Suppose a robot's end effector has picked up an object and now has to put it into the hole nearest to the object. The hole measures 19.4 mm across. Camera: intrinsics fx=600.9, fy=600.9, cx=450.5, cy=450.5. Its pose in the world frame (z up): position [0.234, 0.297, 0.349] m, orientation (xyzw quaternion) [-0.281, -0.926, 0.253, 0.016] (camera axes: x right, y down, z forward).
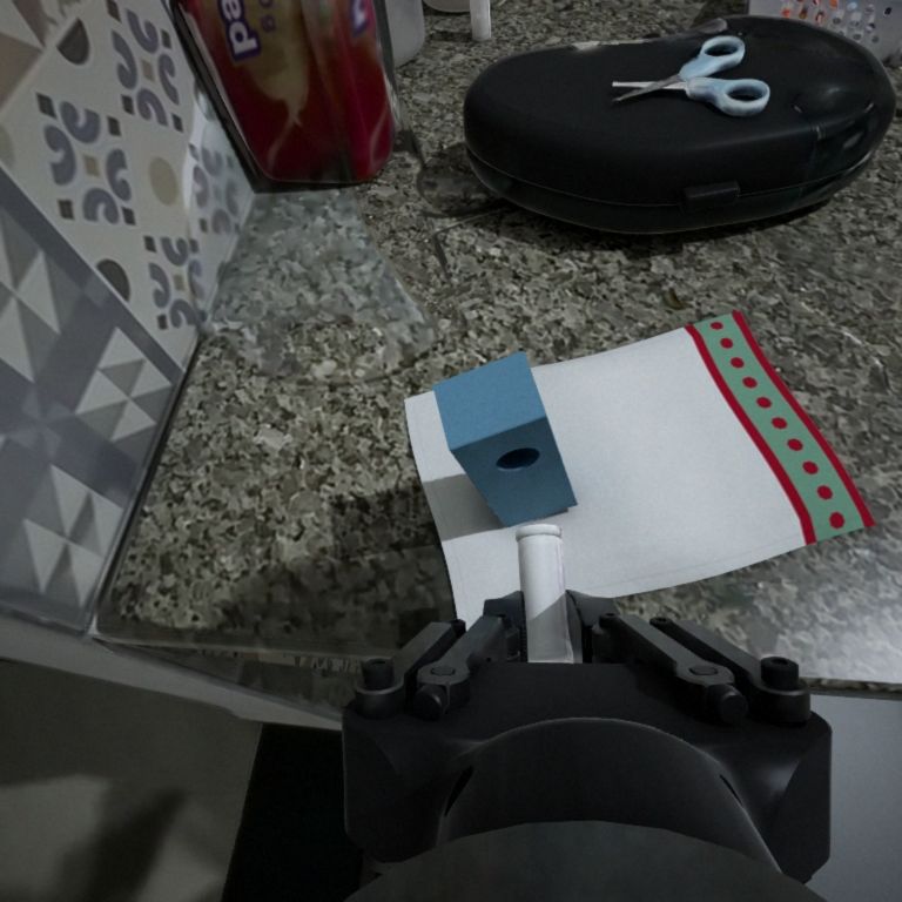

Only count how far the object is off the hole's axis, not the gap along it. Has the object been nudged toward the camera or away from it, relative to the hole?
Toward it
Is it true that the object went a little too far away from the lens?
No
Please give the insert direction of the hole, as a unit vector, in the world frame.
[-0.34, -0.94, 0.00]
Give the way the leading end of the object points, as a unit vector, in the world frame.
[-0.53, -0.85, 0.07]
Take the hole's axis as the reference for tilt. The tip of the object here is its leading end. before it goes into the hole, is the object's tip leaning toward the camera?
yes
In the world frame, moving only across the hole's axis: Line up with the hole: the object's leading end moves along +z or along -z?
-z
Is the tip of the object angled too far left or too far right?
Too far right
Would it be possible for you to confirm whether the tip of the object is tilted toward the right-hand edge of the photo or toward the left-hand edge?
It is tilted toward the right-hand edge.
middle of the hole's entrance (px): [517, 460]
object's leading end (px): [538, 530]
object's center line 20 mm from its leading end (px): [542, 581]
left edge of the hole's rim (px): [496, 466]
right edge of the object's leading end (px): [562, 529]
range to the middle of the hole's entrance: 26.0 cm
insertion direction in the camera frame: [-0.21, -0.85, 0.49]
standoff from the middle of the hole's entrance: 35.6 mm
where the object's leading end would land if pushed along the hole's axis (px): [514, 453]
